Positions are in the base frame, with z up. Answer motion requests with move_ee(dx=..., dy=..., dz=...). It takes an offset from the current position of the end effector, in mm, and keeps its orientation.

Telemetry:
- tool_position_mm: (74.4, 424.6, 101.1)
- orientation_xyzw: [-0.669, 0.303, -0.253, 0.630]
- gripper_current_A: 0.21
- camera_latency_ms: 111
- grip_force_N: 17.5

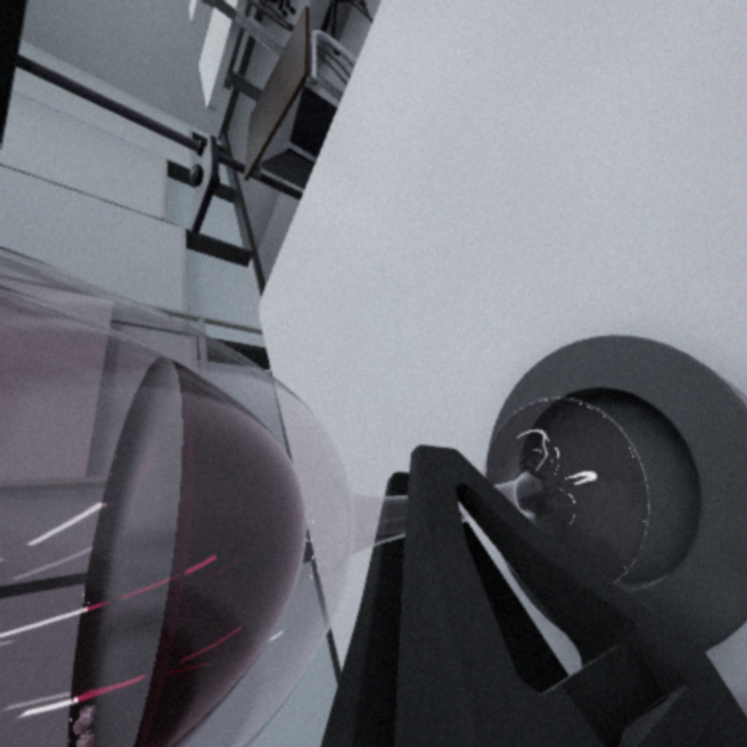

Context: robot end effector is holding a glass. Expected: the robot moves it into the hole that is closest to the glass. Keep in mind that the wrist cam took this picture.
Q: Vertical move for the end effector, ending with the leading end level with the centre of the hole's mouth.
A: move_ee(dx=0.0, dy=0.0, dz=-5.8)
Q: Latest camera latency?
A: 111 ms
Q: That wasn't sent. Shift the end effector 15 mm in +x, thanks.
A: move_ee(dx=15.0, dy=0.0, dz=0.0)
